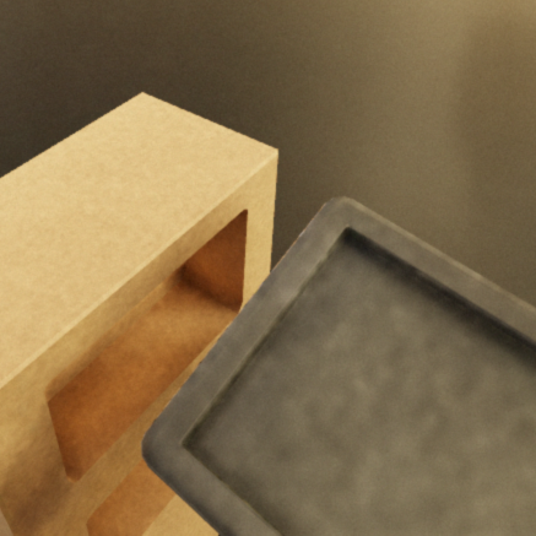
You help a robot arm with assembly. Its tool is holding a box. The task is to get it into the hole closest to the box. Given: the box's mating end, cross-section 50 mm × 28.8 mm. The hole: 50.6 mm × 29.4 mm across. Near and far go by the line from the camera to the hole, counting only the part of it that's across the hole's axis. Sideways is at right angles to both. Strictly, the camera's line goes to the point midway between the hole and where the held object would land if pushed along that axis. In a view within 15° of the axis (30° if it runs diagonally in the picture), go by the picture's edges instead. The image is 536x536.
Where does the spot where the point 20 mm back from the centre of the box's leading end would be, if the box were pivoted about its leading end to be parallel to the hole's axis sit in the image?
[358, 407]
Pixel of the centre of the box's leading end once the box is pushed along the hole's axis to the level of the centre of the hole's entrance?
[178, 294]
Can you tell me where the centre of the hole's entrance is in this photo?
[163, 340]
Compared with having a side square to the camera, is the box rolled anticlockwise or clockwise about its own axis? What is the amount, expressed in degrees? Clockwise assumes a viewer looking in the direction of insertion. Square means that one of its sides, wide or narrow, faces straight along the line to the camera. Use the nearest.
11° clockwise
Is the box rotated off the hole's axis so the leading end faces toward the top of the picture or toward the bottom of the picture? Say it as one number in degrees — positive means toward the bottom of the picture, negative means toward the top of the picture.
-4
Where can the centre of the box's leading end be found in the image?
[247, 337]
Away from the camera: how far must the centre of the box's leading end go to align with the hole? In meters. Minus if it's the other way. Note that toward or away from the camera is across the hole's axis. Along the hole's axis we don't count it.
0.0046
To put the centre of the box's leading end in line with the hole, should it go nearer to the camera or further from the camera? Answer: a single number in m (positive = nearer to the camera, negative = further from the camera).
-0.0046
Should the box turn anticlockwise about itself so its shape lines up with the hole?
No
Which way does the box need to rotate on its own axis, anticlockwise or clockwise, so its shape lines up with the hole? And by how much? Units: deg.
20° clockwise
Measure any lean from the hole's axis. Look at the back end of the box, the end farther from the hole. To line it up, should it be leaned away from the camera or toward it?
Toward it
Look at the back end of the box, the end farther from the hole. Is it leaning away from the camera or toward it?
Away
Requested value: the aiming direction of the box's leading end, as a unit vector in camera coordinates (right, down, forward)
[-0.75, -0.49, 0.44]
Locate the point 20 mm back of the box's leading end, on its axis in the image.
[353, 417]
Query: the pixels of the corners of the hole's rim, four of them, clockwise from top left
[39, 390], [247, 206], [244, 307], [71, 488]
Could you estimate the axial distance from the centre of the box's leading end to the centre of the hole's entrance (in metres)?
0.0148
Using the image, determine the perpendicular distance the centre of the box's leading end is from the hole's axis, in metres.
0.0094
